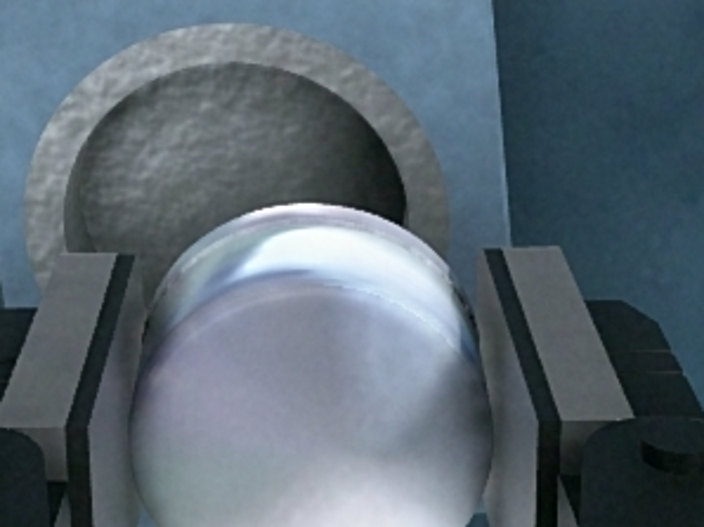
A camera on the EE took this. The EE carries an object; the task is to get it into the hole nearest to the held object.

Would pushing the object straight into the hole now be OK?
Not yet. Move the object 8.8 mm left and 3.0 mm toward the camera. Then push it straight in.
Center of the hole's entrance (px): (235, 226)
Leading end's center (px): (311, 350)
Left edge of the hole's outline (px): (64, 203)
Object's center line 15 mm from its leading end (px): (310, 427)
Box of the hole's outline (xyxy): [64, 63, 408, 382]
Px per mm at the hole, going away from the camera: 9.2
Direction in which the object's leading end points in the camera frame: [0.02, -0.31, 0.95]
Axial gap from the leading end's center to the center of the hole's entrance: 22.2 mm
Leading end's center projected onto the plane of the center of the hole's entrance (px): (316, 265)
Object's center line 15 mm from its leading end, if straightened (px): (306, 421)
